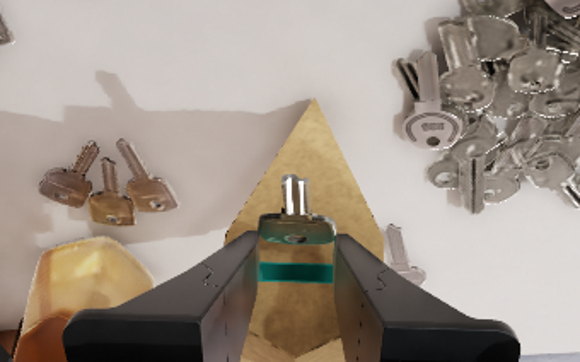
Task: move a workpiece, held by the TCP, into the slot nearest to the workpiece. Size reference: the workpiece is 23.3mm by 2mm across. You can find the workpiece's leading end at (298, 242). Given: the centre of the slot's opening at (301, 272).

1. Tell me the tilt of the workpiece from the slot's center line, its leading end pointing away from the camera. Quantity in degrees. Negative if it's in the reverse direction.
16.5

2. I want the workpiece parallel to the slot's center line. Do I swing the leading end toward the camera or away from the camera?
toward

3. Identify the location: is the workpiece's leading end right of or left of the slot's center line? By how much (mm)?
0 mm

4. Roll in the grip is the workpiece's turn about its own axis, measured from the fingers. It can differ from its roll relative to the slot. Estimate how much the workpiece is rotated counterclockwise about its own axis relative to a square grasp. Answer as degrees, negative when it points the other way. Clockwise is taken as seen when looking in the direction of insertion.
-1.6

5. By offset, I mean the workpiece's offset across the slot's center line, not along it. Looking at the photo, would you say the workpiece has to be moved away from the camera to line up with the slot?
No

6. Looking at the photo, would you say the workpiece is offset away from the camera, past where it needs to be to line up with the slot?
Yes
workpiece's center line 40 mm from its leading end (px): (293, 188)
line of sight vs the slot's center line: 34.1°
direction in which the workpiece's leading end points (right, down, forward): [0.02, 0.31, 0.95]
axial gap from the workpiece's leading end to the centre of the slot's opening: 14 mm
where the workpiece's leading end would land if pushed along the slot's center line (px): (300, 267)
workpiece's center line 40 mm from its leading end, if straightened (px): (291, 151)
